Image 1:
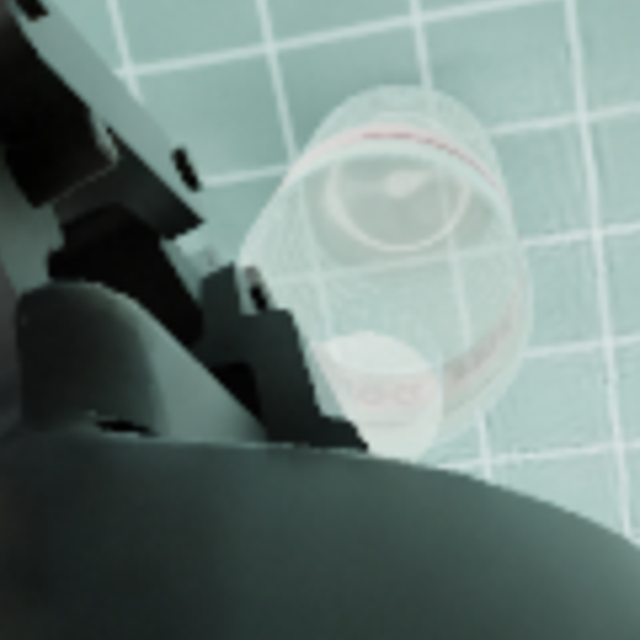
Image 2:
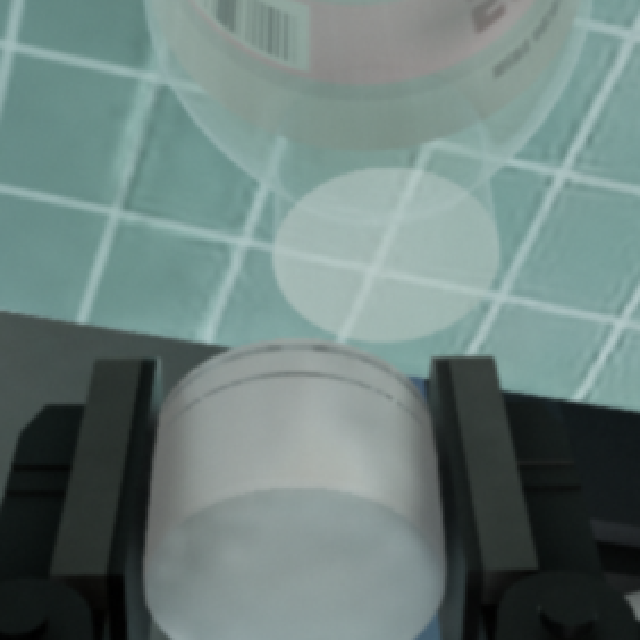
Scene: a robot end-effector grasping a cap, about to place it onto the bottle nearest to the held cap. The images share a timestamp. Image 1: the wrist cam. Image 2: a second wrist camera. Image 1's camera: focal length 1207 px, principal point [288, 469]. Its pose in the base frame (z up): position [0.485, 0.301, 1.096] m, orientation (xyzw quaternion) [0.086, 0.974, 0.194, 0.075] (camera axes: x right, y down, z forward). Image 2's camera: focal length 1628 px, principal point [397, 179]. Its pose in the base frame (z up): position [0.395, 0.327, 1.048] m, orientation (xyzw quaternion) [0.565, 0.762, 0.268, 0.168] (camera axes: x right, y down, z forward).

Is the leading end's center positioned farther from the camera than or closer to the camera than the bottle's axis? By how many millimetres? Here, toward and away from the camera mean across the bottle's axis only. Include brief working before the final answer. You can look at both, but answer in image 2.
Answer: Image 2: leading end at [295, 439], bottle at [386, 258]
Image 1: leading end at [259, 417], bottle at [364, 407]
Let g be the gap along the axis, d the offset away from image 2's camera, and s the offset to the right in image 2
s ≈ -10.8 mm
In image 2 it looks 19.3 mm out along the axis: 0.64 g + 0.77 d + 0.03 s = 19.3
In image 1 it looks -15.9 mm across the axis (right is positive): -0.81 d + 0.59 s = -15.9
Solving: g = 16.5 mm, d = 11.8 mm
So: Farther, 11.8 mm
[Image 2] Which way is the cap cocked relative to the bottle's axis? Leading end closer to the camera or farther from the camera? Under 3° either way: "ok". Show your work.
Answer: Leading end at [295, 439]
20 mm back along its center line: [295, 584]
If it were straight, that would be at [294, 583]
The difference has a component of 0.5 px farther from the camera
At about 6.47 px/mm, that's 0.5 / 6.47 = 0.1 mm
Its tail end leans asin(0.1 / 20) = 0° that way
So: ok
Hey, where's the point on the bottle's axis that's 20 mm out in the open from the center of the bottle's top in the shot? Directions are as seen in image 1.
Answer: [357, 451]
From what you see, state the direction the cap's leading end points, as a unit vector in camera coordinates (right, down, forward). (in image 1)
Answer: [0.12, -0.39, 0.91]
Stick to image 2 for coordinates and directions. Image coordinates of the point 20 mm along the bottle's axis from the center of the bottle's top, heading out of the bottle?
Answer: [394, 380]
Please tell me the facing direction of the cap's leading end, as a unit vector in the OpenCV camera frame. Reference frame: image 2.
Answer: [-0.05, -0.60, 0.80]
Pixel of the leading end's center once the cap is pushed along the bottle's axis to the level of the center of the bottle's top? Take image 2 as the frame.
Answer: [295, 337]
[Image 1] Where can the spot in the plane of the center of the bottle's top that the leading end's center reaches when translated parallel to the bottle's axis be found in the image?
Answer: [272, 383]
